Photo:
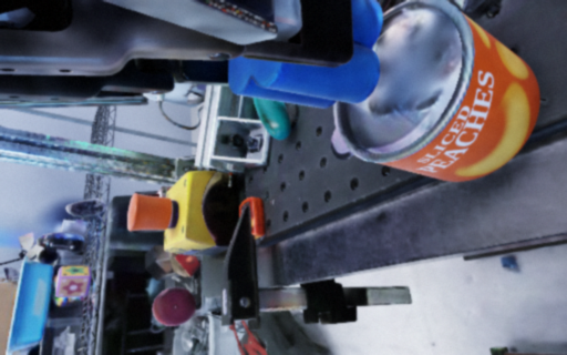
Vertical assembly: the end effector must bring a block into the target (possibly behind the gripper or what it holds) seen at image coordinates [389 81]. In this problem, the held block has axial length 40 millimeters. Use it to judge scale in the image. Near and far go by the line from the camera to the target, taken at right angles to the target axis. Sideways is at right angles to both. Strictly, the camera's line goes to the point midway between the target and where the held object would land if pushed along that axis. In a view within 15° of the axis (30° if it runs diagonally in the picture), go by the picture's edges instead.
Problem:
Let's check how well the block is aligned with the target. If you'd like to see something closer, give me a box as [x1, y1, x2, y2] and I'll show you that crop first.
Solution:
[280, 0, 510, 230]
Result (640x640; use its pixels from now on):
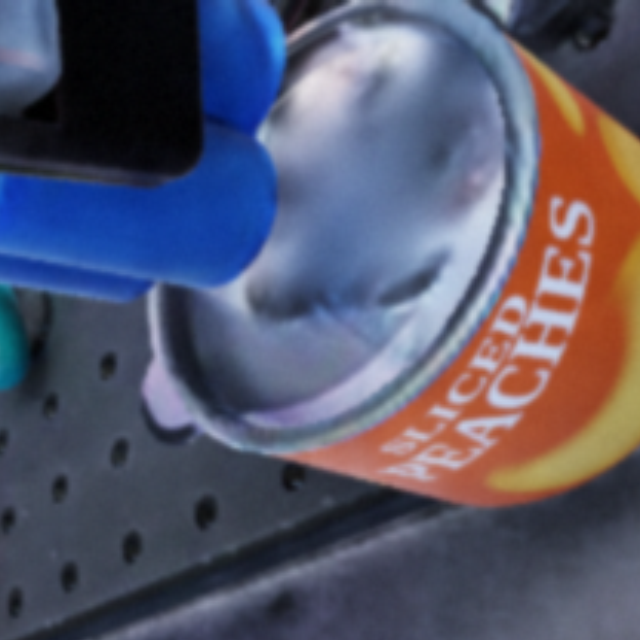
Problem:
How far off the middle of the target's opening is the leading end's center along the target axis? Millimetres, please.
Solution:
19.1 mm
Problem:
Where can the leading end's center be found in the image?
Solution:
(176, 160)
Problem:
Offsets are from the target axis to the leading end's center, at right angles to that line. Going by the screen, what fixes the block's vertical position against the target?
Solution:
Bring it lower
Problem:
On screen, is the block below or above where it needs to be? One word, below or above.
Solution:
above
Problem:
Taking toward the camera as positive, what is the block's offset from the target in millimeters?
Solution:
-8.9 mm
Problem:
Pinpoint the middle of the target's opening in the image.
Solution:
(304, 228)
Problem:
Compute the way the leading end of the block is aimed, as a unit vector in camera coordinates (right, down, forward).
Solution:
[0.82, 0.00, 0.57]
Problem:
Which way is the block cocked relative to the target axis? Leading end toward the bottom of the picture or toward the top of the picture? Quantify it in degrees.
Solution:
7 degrees up
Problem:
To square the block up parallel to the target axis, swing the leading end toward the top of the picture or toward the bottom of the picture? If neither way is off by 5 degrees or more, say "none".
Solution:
Down
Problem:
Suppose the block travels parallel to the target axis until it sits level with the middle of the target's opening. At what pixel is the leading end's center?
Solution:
(268, 204)
